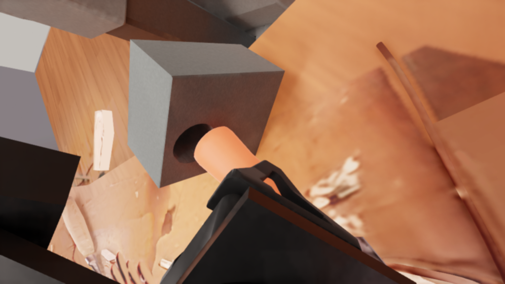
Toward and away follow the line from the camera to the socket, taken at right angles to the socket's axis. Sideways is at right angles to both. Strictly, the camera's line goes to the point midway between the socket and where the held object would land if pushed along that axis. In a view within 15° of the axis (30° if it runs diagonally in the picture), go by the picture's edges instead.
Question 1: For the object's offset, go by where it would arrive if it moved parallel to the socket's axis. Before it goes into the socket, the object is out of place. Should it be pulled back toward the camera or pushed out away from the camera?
Pulled back
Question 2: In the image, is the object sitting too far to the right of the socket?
Yes
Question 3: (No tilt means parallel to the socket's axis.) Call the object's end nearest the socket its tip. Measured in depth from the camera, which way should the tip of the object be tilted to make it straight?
Away from the camera
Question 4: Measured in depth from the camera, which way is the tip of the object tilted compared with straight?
Toward the camera
